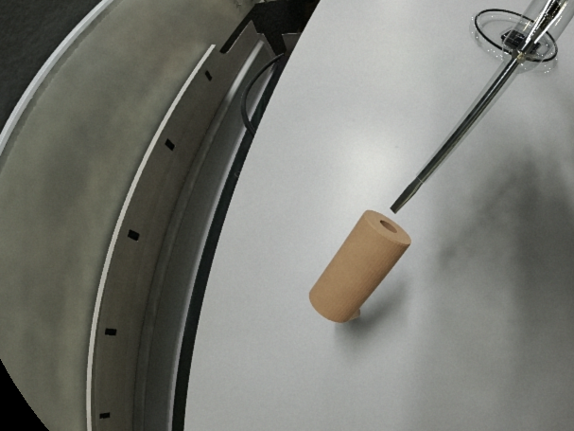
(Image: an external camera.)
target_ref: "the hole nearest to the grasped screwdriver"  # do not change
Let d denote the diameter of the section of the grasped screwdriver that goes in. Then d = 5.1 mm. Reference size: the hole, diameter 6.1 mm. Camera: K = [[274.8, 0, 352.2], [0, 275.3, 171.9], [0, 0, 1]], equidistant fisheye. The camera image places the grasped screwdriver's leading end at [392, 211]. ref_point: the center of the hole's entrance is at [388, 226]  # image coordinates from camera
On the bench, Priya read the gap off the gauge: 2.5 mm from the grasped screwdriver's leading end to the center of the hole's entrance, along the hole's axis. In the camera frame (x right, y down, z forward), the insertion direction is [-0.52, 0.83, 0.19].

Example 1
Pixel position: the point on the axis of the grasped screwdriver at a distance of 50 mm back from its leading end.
[492, 90]
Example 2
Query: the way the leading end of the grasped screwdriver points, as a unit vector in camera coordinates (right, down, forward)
[-0.61, 0.75, 0.24]
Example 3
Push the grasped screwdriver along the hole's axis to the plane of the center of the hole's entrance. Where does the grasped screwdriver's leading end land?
[388, 217]
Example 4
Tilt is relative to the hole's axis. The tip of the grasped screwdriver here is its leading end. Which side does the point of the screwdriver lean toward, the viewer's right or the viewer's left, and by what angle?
The viewer's left, 7°
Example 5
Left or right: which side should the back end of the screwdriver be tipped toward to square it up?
Left
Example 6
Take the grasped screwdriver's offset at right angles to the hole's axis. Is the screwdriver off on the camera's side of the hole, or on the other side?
the other side
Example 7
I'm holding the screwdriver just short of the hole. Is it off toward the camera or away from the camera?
It's off away from the camera.
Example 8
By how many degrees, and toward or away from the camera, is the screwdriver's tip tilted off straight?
2 degrees, away from the camera.
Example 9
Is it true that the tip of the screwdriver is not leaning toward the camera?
Yes
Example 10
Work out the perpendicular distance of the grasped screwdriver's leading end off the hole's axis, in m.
0.0087 m
